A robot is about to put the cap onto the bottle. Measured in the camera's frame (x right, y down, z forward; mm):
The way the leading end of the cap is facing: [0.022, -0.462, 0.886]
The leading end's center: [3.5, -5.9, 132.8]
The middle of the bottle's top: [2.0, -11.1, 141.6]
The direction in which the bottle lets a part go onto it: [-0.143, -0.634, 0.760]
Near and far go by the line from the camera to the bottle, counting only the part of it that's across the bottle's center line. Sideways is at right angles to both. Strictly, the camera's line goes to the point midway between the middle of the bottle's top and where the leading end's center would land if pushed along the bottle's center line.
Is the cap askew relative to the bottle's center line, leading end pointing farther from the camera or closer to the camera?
farther
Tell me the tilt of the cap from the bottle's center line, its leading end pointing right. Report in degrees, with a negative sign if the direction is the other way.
6
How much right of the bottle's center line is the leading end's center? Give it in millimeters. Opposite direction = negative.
0.4
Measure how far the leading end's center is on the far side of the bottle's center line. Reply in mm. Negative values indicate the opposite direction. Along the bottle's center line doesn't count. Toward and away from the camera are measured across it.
-1.6
